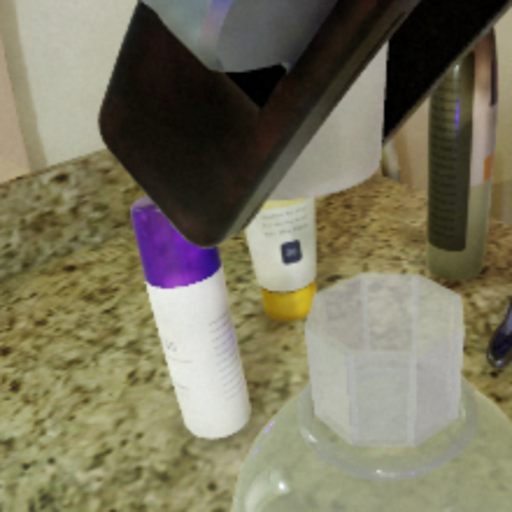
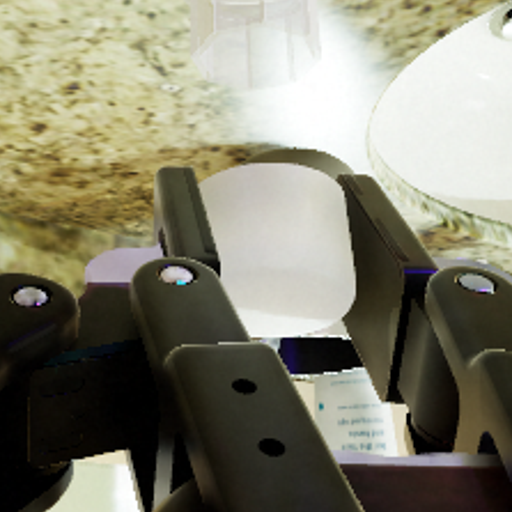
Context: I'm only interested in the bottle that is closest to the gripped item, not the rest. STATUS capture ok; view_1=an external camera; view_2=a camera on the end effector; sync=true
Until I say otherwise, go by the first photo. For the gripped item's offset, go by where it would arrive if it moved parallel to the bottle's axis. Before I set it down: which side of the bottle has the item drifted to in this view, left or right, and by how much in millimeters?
Left, 13 millimeters
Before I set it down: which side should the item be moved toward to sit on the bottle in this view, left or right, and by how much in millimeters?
Right, 13 millimeters
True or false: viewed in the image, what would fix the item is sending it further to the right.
True
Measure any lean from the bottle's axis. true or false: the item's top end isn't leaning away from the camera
true
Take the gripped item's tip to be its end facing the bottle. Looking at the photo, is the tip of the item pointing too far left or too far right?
It's pointing too far left.
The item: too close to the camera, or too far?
Too far
